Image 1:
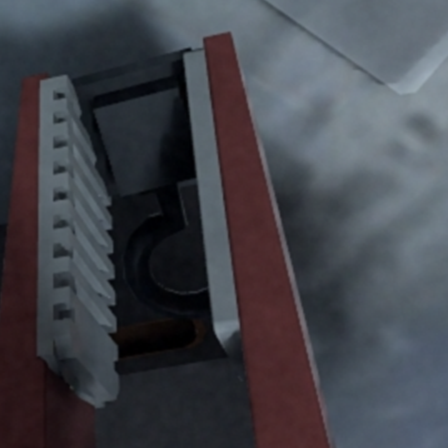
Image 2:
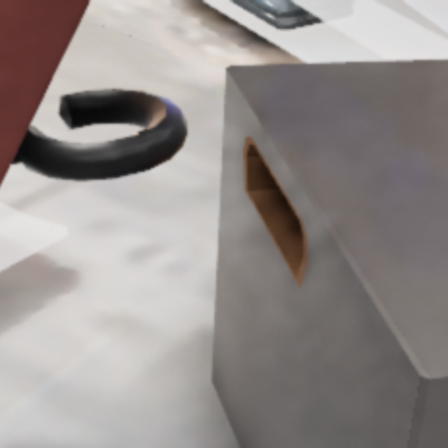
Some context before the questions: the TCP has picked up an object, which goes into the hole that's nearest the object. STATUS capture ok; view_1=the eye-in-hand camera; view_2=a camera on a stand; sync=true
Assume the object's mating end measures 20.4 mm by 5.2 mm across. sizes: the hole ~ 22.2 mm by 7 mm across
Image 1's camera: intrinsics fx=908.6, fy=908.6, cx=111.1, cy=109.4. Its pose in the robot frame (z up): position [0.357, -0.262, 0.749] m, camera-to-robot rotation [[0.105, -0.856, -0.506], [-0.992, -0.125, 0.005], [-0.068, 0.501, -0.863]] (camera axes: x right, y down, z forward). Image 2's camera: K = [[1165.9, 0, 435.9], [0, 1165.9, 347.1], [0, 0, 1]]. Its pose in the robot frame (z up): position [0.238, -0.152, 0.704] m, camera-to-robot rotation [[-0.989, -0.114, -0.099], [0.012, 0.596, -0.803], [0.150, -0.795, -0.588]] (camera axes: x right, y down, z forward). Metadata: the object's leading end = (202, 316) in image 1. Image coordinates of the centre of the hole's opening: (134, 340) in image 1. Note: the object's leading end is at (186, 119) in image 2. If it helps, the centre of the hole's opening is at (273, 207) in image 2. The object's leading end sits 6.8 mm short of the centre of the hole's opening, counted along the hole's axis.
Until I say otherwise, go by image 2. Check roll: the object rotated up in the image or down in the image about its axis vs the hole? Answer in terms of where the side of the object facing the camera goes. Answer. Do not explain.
Up
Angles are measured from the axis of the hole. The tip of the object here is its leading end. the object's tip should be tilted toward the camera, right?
no
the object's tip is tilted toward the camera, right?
yes
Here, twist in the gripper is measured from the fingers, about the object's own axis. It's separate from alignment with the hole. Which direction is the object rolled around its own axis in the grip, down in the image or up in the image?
Up
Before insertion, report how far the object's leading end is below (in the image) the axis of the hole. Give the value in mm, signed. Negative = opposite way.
-11
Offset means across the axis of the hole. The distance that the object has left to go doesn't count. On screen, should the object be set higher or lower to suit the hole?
lower
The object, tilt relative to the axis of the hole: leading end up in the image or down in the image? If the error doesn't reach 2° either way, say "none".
Up
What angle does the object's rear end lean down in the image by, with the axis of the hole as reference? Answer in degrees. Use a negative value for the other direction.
6
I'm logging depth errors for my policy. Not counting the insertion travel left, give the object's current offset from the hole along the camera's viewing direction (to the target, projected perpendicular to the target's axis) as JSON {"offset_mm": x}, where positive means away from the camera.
{"offset_mm": 9}
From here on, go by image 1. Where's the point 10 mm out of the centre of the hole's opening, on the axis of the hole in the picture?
(117, 296)
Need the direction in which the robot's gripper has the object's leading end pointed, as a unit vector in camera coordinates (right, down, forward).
[0.27, 0.89, 0.36]
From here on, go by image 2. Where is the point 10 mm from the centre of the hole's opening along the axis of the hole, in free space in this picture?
(187, 213)
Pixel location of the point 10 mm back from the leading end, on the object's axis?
(101, 132)
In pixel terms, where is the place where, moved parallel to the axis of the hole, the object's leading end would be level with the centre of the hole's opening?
(242, 117)
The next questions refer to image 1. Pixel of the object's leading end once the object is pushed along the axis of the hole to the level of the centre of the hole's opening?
(212, 347)
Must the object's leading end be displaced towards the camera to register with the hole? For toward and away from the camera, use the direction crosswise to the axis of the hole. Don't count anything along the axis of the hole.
No
